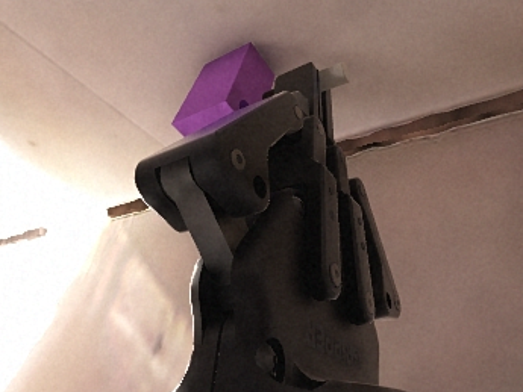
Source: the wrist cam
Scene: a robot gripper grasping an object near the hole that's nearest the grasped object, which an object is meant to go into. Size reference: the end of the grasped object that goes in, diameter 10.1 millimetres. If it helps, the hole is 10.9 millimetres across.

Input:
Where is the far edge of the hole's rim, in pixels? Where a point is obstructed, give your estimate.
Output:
(250, 107)

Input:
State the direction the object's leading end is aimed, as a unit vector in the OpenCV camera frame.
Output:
[-0.84, 0.32, 0.44]

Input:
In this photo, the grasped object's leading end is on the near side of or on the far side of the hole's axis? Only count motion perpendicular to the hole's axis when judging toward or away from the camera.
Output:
near side

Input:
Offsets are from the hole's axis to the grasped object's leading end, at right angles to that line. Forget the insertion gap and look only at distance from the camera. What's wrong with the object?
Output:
Too close to the camera.

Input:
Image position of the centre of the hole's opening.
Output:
(245, 109)

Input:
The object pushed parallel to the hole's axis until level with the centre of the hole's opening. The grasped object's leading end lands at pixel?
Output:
(242, 111)

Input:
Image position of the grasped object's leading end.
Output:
(267, 101)

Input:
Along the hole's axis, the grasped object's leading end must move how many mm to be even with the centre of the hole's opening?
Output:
16.0 mm

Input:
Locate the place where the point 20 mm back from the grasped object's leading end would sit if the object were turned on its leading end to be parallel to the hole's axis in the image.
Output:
(300, 88)
